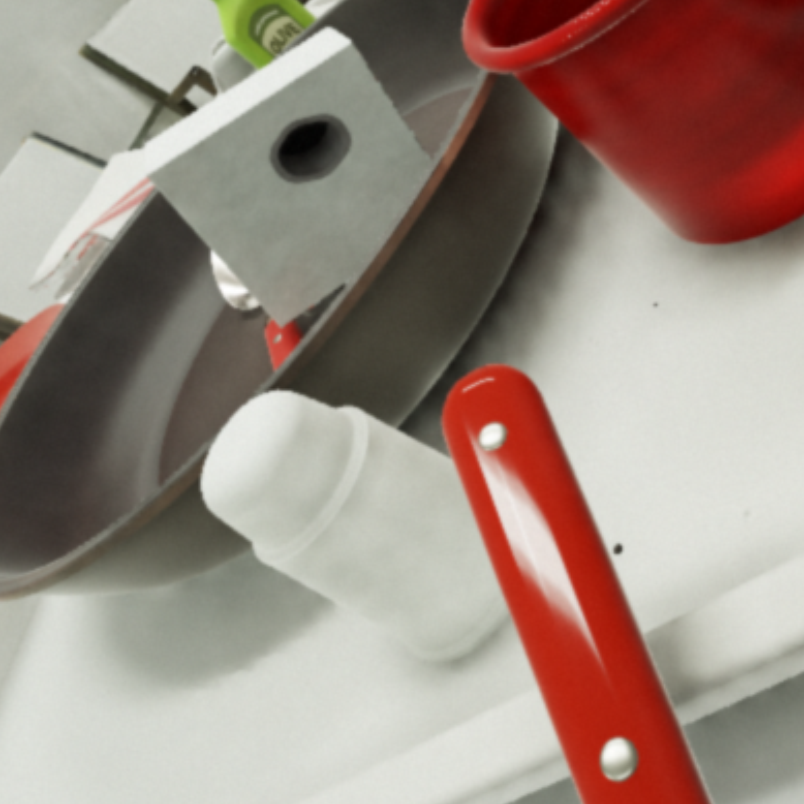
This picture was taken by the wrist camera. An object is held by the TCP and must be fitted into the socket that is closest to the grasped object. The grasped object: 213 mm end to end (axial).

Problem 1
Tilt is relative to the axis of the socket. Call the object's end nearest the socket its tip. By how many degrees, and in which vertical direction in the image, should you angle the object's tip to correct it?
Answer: 22° down
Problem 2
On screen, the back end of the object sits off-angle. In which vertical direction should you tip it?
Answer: Up
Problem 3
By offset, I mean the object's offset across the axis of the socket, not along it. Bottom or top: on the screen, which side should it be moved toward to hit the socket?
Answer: bottom
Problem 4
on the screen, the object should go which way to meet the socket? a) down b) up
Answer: a
